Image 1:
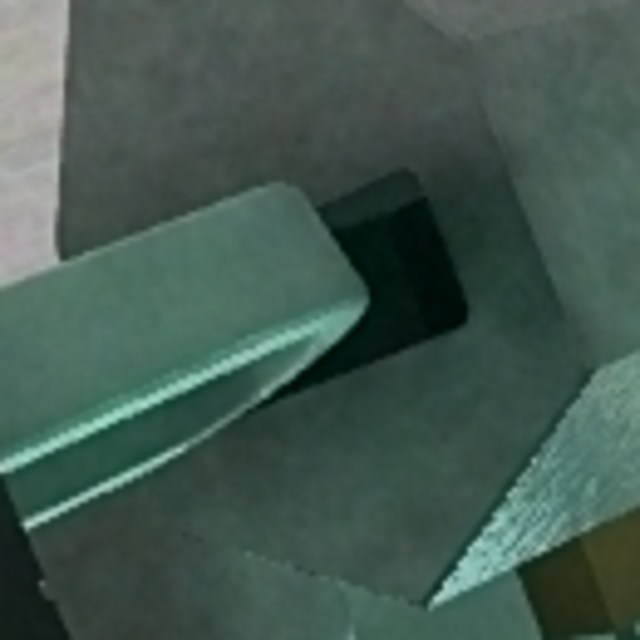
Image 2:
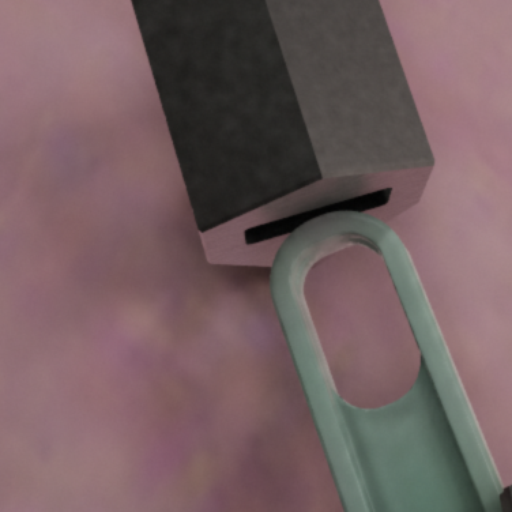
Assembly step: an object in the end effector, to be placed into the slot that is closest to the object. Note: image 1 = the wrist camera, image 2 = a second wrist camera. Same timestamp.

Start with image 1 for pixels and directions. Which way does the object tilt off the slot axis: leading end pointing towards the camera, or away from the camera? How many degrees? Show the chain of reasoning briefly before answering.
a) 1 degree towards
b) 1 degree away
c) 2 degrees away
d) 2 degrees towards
If it were straight, the object would be seen about 38° from end-on
It's seen about 40° from end-on
Its rear end leans 40 - 38 = 2° away from the camera, so its leading end points towards the camera
=> d

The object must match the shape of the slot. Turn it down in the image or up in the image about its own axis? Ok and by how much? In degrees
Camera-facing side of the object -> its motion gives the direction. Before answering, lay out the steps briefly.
Across its leading end, its midline runs from (248, 239) to (325, 353)
Matched to the slot, that would run from (259, 232) to (314, 360)
So it's rolled about 13° up in the image
=> 13 degrees down
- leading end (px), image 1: (286, 296)
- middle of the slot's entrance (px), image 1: (301, 303)
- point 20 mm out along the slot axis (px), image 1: (93, 372)
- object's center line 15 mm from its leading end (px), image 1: (132, 364)
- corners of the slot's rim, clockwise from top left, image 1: (143, 287), (413, 162), (475, 321), (199, 432)
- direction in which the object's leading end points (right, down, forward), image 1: [0.67, -0.31, 0.68]
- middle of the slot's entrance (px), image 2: (318, 216)
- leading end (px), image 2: (321, 221)
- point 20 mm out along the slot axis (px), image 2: (359, 343)
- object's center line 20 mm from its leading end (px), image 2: (367, 345)
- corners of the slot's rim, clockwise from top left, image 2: (243, 229), (392, 186), (387, 204), (246, 245)
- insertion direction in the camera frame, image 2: [-0.32, -0.92, 0.23]
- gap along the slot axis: 0.8 mm
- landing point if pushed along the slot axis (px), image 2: (319, 217)
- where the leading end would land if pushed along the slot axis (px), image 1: (294, 294)

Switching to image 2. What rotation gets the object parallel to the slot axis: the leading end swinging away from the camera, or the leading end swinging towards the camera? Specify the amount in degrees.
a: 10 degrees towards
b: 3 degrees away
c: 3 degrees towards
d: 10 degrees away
c

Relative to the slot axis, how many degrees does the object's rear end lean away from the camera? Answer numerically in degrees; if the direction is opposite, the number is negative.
-3
